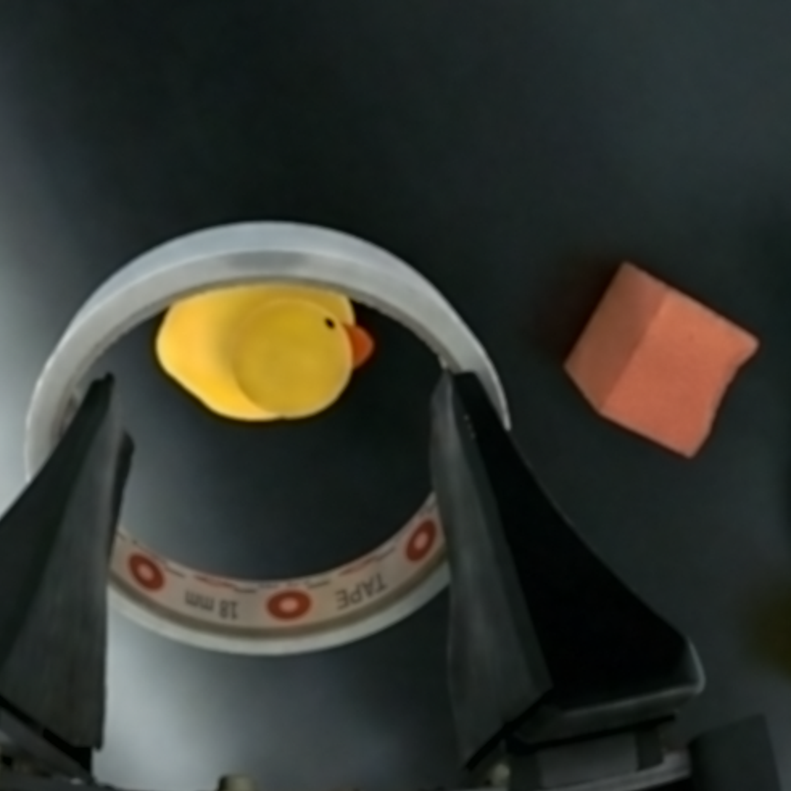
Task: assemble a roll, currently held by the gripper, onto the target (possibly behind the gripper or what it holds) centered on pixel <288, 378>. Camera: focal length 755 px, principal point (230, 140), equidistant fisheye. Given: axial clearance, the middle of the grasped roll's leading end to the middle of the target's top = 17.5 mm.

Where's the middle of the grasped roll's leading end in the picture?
(266, 437)
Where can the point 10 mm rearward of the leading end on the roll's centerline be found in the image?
(268, 462)
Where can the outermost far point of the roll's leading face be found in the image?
(245, 601)
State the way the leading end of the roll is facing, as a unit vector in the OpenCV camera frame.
[0.02, -0.12, 0.99]
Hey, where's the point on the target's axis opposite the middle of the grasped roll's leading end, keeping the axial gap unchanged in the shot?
(285, 410)
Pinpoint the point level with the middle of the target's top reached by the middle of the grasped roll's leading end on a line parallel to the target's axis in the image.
(271, 403)
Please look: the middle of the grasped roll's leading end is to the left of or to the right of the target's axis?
Left
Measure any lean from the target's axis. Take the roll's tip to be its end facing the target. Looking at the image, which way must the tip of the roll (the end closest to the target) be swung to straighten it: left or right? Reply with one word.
right
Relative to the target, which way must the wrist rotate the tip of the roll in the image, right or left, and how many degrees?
Right, 5 degrees
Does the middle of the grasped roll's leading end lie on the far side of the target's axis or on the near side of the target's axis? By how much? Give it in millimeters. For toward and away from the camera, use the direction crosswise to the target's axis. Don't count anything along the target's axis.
6.5 mm to the far side
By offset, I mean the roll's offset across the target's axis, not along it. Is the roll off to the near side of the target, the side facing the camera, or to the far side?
far
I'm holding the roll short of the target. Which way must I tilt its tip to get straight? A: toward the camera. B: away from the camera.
B
